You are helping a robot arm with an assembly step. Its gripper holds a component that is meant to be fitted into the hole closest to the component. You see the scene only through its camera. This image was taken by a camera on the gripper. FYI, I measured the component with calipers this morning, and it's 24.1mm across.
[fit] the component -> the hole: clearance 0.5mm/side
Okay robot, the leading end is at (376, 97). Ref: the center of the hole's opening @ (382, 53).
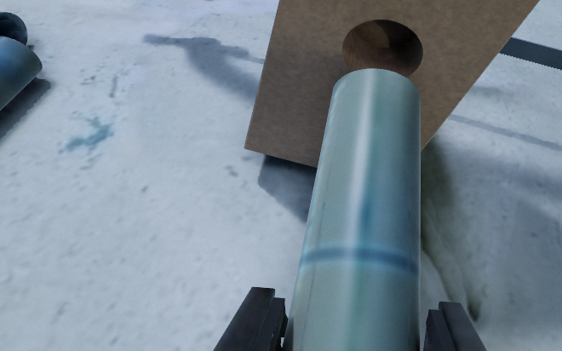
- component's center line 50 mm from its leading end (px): (356, 301)
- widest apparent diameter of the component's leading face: 88 px
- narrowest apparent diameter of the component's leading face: 55 px
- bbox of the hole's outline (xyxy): [342, 19, 423, 82]
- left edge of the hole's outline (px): (341, 49)
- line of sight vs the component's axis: 51°
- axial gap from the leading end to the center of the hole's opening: 19 mm
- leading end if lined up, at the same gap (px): (378, 97)
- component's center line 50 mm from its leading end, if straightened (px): (356, 294)
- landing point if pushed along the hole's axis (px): (381, 52)
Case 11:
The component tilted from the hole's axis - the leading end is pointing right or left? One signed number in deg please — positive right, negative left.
0
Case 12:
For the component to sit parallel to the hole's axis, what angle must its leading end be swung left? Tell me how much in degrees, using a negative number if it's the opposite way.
0
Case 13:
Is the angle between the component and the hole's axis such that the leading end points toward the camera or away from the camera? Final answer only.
toward
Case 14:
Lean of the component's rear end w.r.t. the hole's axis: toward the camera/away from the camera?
away
